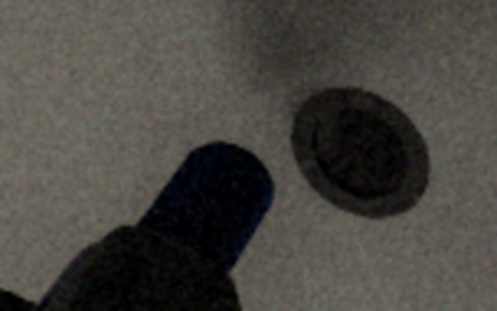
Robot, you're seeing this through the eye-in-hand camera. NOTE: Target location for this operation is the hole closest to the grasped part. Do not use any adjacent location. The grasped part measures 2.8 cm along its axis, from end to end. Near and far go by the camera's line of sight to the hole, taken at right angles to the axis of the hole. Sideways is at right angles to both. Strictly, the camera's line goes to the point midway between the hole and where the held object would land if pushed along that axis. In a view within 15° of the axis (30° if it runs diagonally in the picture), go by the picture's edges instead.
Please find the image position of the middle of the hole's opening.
[359, 153]

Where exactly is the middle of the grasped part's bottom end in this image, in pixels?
[227, 183]

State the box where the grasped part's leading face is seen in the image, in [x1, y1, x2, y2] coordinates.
[181, 139, 274, 226]

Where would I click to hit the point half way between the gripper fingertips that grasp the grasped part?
[84, 283]

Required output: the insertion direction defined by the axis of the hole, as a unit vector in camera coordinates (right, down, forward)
[0.46, -0.41, 0.79]

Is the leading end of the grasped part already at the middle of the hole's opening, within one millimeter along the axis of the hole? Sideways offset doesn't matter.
No

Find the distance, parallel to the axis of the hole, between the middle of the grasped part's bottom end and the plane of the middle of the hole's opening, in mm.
9 mm

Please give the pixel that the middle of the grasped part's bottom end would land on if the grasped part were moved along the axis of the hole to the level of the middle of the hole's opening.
[272, 131]

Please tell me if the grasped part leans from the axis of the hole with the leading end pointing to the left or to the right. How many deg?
Left, 4 degrees

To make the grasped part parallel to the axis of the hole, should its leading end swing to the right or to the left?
Right

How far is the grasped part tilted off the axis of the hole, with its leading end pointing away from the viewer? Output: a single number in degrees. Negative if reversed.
8

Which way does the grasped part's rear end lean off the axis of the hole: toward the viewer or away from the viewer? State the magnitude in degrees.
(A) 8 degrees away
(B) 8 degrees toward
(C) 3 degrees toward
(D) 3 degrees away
B

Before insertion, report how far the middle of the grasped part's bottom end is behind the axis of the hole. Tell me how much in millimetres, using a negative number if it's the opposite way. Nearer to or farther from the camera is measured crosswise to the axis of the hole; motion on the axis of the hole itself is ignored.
4

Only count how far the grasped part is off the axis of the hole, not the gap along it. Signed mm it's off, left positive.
7 mm

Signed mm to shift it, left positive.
-7 mm

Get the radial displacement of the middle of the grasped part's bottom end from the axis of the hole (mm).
8 mm

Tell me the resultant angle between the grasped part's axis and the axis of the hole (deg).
9 degrees
